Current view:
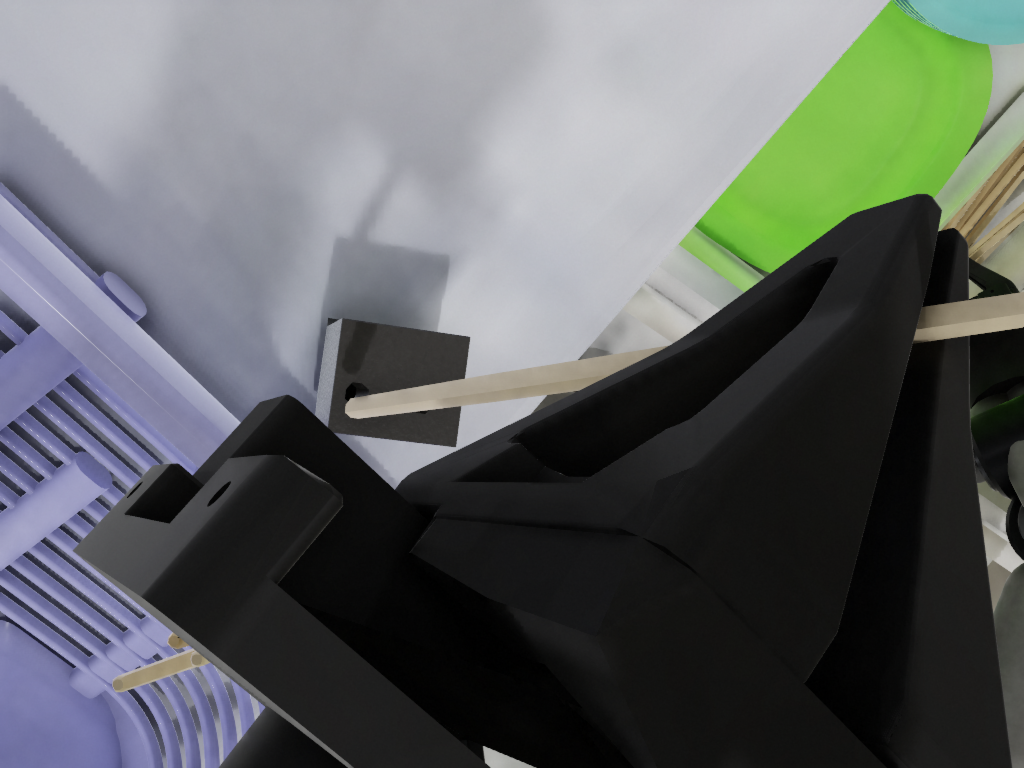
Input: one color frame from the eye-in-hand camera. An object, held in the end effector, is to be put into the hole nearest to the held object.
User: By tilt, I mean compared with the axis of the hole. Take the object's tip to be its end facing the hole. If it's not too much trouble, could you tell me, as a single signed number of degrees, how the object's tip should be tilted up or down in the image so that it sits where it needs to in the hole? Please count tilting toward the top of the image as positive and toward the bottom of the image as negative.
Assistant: +5°
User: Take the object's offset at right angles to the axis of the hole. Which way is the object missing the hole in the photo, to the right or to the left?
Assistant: It's missing it to the left.
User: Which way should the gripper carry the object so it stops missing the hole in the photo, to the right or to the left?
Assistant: It should carry it to the right.
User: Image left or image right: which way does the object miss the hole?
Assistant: Image left
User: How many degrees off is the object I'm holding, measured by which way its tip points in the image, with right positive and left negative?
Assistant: -13°
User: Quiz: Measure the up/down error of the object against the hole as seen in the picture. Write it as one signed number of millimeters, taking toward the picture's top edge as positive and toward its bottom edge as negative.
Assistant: -3.9 mm
